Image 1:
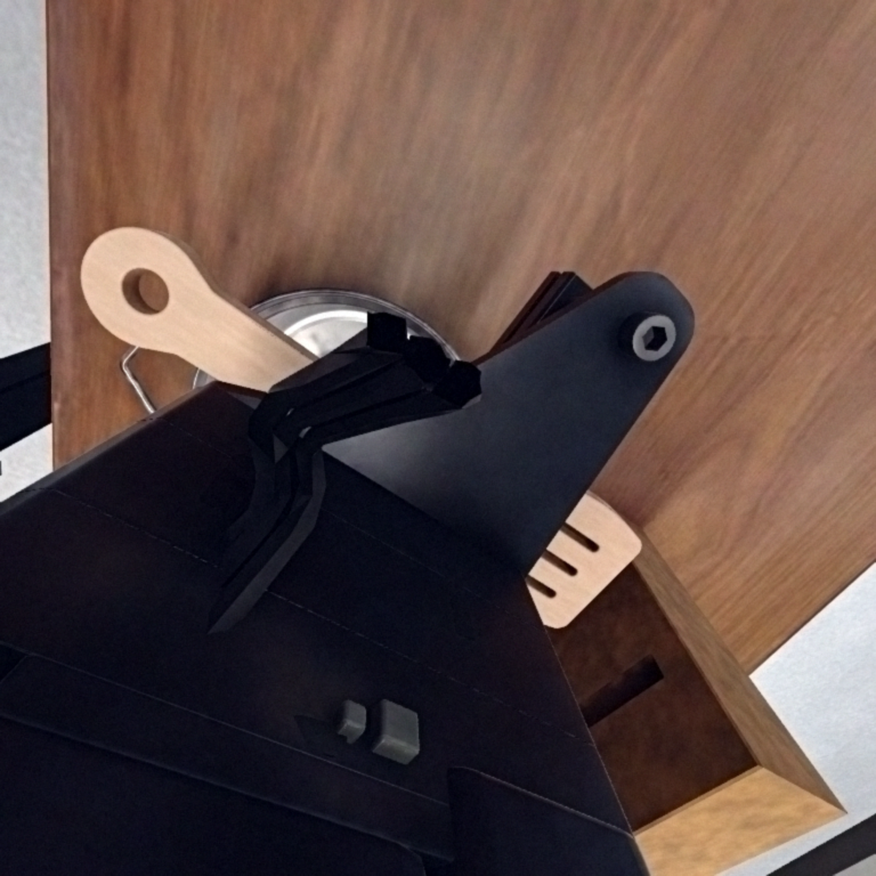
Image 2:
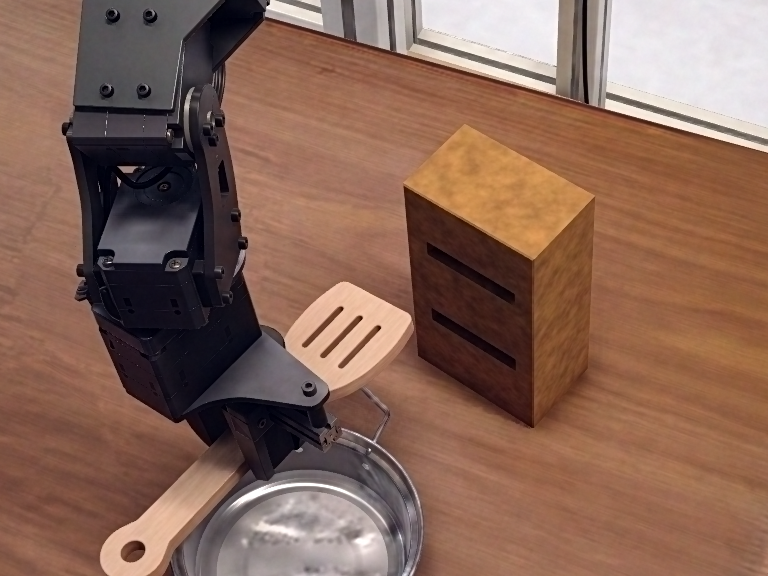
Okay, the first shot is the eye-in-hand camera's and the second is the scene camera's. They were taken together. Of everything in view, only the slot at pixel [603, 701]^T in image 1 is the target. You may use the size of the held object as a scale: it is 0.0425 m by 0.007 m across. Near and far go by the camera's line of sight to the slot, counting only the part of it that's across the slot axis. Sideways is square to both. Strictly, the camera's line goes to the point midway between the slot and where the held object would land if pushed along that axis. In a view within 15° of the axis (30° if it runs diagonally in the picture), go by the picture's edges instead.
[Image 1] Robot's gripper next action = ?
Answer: Roll the held object 6.6° clockwise, as seen from its tail end. Shift the held object 30.3 mm down in the image and 2.9 mm farther from the camera. Then guide it straight in.
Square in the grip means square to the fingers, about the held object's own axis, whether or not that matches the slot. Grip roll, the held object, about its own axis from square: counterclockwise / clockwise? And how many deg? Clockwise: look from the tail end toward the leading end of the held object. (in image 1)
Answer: 0.2° counterclockwise
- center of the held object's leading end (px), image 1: (597, 583)
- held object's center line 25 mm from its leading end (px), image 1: (539, 544)
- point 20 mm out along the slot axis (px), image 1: (559, 678)
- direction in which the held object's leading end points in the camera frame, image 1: [0.79, 0.55, 0.27]
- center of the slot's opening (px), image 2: (470, 273)
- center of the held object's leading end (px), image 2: (380, 302)
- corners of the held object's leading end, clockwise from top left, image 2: (344, 278), (413, 315), (416, 326), (348, 290)
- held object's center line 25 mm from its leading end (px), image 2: (340, 344)
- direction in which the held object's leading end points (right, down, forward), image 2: [0.63, -0.65, 0.42]
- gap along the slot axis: 24.3 mm
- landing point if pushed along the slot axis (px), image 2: (418, 264)
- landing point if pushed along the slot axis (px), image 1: (648, 616)
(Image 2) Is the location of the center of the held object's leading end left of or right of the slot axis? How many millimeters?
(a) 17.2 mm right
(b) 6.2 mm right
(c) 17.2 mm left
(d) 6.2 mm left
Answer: c
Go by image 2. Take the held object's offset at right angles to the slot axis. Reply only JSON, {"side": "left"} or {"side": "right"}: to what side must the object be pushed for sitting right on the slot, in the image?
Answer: {"side": "right"}
